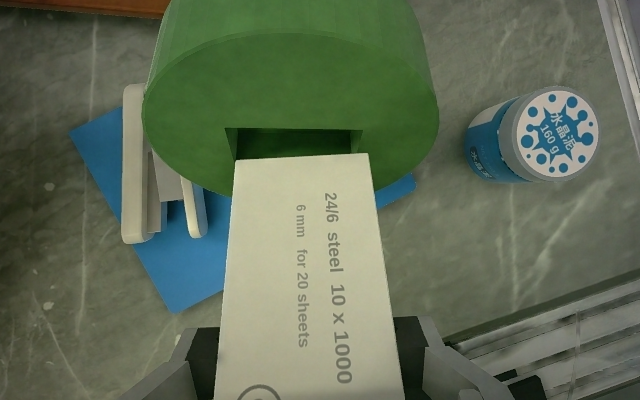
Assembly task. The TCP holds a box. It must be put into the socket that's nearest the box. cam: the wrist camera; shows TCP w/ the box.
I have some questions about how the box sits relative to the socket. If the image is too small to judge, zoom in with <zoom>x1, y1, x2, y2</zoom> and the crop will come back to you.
<zoom>80, 0, 470, 390</zoom>
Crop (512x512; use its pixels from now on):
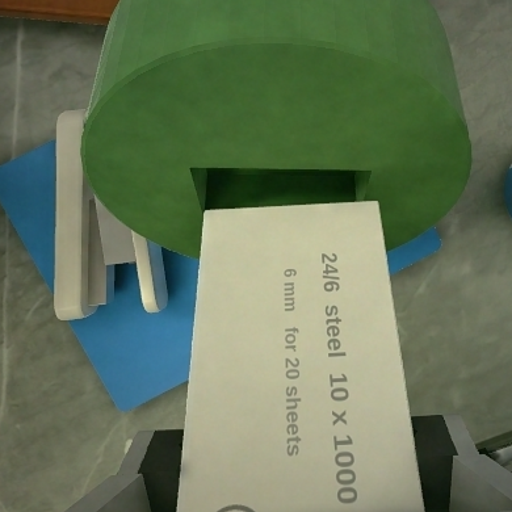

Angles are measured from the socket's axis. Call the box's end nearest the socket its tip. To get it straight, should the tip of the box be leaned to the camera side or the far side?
Lean it 6° to the camera side.

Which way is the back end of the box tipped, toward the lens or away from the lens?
Toward the lens

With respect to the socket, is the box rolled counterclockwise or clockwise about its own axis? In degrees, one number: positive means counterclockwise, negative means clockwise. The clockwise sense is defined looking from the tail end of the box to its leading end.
5

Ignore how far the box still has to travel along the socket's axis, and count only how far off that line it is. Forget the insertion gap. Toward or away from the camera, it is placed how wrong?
Too far away from the camera

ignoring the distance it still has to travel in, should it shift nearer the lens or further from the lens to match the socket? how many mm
nearer the lens, 7 mm

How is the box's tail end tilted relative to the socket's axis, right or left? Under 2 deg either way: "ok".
ok
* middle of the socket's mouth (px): (281, 195)
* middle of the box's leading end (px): (294, 230)
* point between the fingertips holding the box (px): (300, 437)
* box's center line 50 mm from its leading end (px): (298, 363)
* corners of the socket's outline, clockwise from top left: (189, 167), (372, 170), (358, 219), (203, 217)
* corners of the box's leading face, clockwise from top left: (203, 209), (378, 199), (371, 248), (221, 257)
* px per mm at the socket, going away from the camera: 1.6
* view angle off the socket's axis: 56 deg
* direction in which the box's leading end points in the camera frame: [-0.05, -0.85, 0.52]
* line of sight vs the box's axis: 55 deg
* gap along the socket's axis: 11 mm
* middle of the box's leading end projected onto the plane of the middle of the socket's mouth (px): (293, 205)
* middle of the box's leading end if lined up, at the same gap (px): (281, 221)
